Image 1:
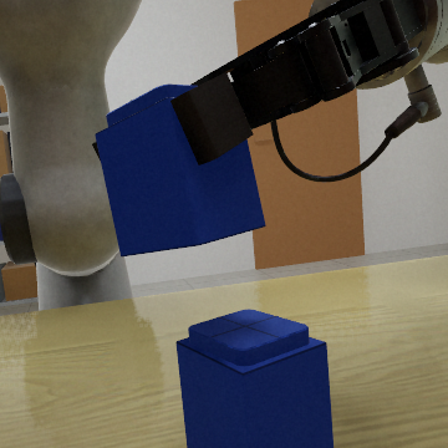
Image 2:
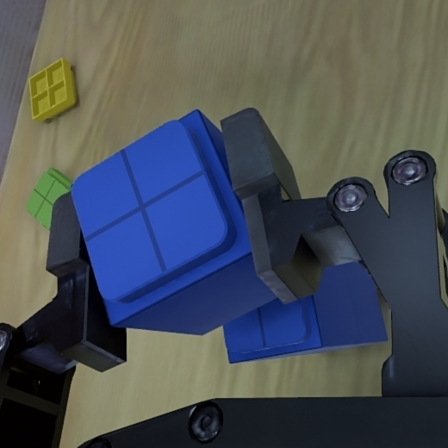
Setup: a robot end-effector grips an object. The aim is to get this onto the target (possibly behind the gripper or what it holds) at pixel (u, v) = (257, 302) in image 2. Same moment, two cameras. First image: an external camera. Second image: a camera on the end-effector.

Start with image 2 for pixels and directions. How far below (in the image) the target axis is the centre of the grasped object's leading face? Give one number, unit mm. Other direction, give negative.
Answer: -13
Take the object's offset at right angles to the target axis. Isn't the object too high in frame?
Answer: Yes
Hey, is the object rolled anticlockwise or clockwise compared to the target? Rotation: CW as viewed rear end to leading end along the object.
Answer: anticlockwise
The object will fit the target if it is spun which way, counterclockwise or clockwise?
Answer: clockwise
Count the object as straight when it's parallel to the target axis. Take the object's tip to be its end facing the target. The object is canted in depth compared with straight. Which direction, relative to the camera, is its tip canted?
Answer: Away from the camera
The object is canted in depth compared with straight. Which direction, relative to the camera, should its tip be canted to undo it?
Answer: Toward the camera
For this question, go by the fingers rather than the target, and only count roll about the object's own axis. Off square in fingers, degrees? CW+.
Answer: -6°
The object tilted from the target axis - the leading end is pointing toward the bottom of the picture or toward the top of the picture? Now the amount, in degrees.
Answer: 5° down
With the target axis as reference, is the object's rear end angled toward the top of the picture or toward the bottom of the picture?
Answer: up
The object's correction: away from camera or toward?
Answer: Away from the camera.
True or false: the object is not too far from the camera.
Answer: True
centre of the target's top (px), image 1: (245, 326)
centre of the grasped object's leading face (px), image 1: (192, 242)
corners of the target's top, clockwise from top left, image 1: (183, 326), (248, 306), (314, 325), (241, 351)
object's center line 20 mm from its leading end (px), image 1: (178, 176)
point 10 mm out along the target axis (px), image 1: (242, 293)
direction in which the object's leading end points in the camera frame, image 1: [0.21, 0.98, 0.01]
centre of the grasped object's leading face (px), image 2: (231, 251)
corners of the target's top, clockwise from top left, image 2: (213, 268), (290, 247), (307, 341), (225, 356)
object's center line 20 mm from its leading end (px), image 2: (197, 234)
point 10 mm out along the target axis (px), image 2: (241, 301)
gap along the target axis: 27 mm
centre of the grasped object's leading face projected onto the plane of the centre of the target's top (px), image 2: (276, 262)
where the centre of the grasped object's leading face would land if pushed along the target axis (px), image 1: (200, 327)
